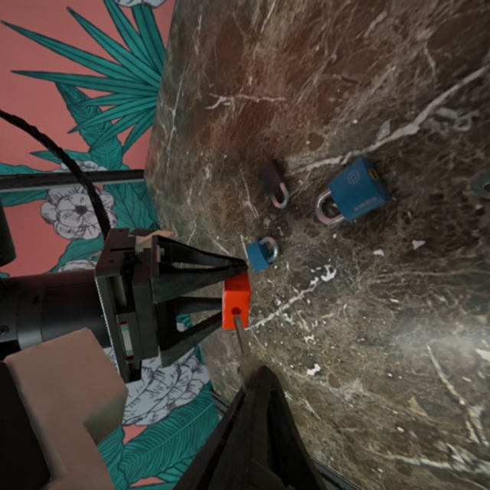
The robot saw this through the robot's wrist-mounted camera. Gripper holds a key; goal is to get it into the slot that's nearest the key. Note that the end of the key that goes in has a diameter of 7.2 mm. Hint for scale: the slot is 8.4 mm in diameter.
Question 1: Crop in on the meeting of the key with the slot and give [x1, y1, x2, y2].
[170, 260, 270, 360]
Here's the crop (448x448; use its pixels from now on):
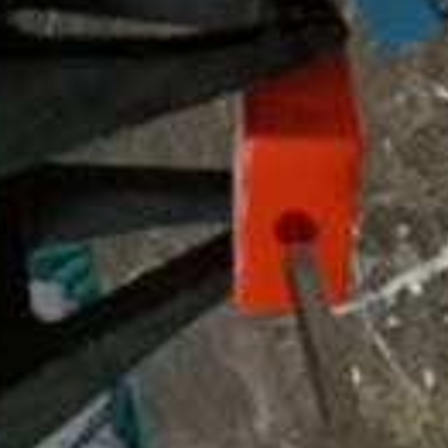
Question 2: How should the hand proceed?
Tilt the key's back end 10° to the left and 16° nearer to the camera, pivoting on its leading end. Move the key 6 mm further from the camera. Then push it straight in.
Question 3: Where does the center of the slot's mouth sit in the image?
(297, 228)
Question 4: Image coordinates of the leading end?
(295, 245)
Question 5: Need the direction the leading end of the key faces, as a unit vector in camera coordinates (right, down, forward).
[-0.26, -0.66, 0.71]
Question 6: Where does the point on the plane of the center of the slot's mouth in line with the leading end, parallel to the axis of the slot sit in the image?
(292, 203)
